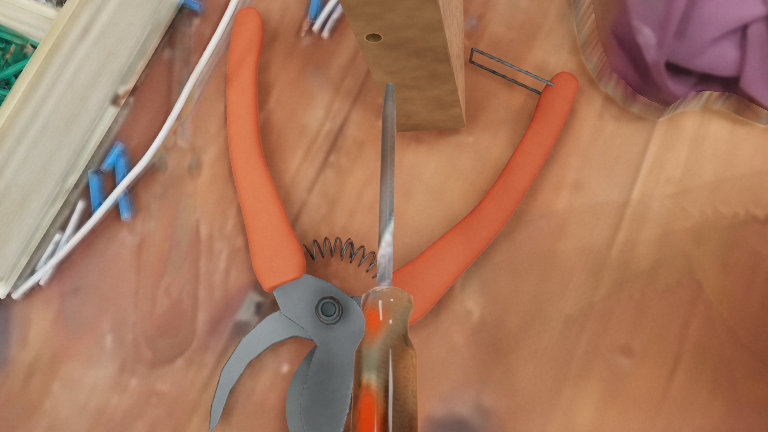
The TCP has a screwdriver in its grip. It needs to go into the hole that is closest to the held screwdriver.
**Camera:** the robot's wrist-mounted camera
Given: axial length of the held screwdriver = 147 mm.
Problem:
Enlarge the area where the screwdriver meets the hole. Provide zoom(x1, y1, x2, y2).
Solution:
zoom(280, 0, 500, 220)
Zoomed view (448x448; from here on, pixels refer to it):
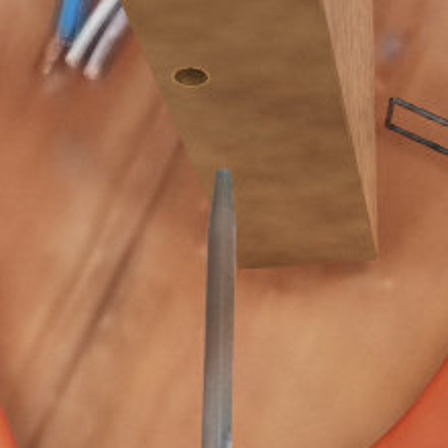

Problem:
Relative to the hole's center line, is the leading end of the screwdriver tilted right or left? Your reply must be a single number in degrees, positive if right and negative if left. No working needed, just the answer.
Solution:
0

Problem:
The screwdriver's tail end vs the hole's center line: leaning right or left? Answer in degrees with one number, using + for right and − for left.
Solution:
0

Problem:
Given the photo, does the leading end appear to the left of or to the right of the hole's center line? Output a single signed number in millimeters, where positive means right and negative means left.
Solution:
5.4

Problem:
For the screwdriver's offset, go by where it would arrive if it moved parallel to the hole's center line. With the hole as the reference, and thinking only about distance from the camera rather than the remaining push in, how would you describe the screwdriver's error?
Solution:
Further from the camera than the target

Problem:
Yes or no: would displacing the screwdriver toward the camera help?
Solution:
Yes

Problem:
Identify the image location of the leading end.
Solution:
(223, 172)

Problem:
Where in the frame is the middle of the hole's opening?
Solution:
(190, 77)

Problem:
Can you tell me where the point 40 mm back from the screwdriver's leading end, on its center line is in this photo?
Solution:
(218, 415)

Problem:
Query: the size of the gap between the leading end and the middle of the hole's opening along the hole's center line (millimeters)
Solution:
14.8 mm

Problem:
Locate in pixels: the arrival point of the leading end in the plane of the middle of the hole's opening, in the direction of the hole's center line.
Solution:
(224, 88)
